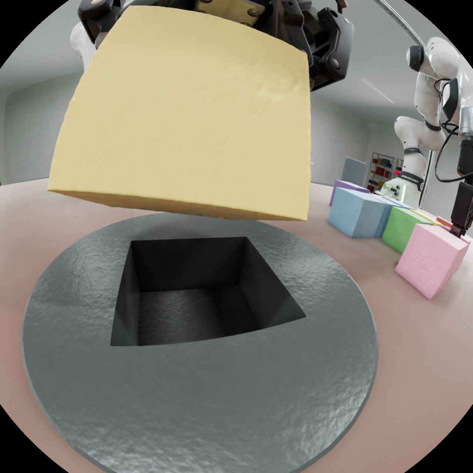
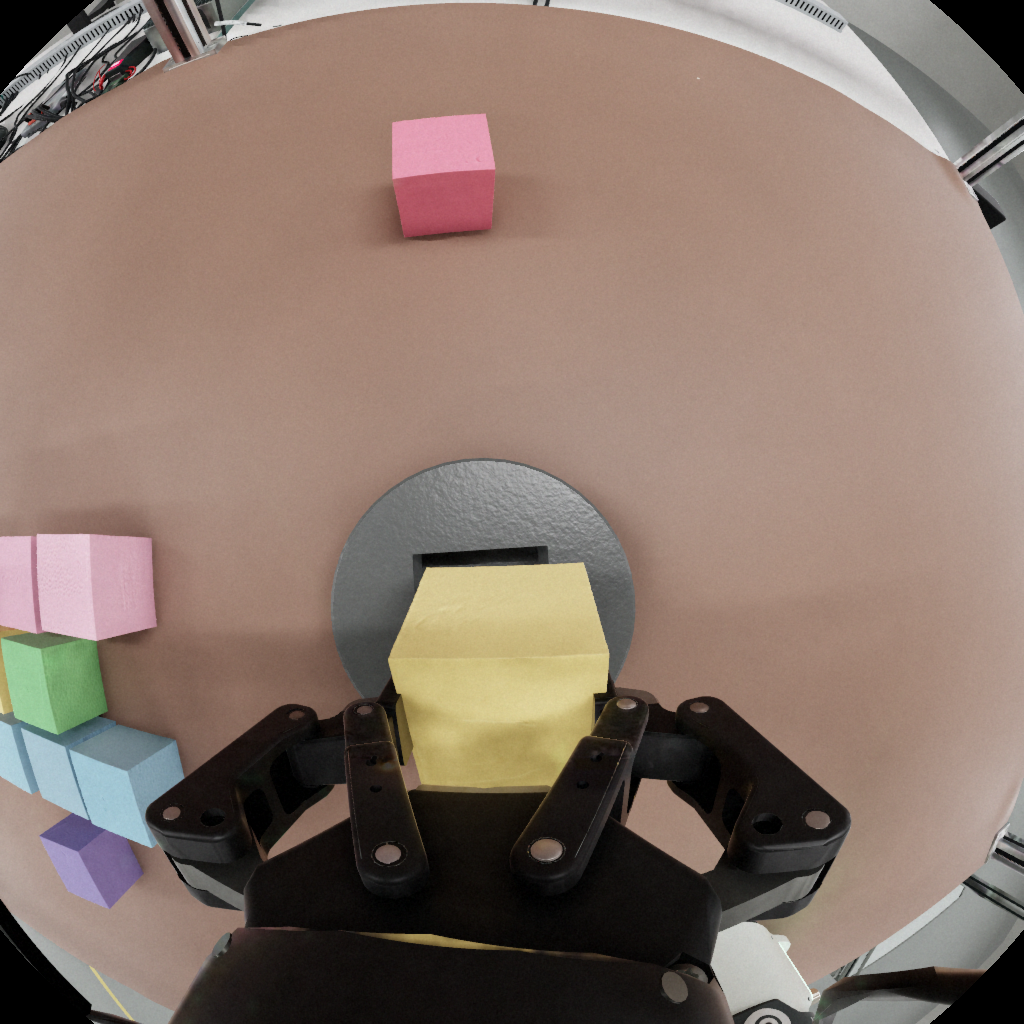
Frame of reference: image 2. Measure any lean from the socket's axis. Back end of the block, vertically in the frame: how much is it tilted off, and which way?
23°, down
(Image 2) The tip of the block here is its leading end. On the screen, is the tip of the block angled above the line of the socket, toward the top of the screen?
Yes
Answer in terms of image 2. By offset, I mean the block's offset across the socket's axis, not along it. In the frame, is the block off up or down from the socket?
down
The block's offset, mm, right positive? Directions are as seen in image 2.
9.4 mm
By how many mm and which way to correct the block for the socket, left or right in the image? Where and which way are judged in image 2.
9.4 mm left
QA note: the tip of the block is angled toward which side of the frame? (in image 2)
Right
